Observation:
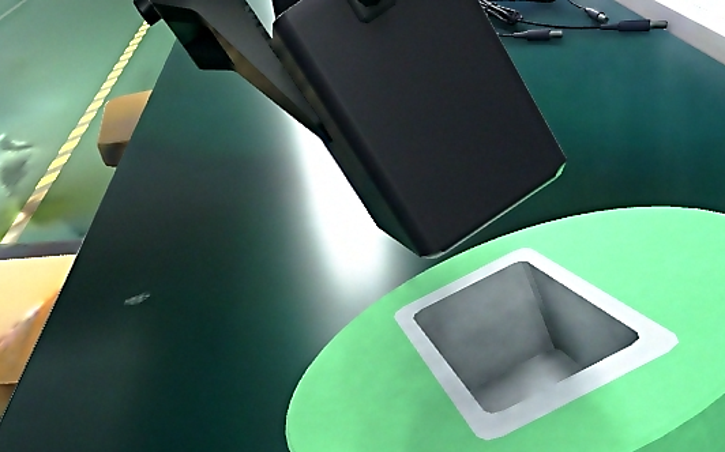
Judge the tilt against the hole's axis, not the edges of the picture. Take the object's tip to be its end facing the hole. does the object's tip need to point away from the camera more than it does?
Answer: yes

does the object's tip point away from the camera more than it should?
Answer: no

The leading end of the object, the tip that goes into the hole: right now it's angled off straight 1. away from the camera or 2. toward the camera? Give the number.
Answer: 2

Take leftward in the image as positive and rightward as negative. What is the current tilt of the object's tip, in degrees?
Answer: -9.1°

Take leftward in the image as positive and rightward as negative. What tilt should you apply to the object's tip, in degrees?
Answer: 9.1°

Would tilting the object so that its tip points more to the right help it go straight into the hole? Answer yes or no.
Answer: no
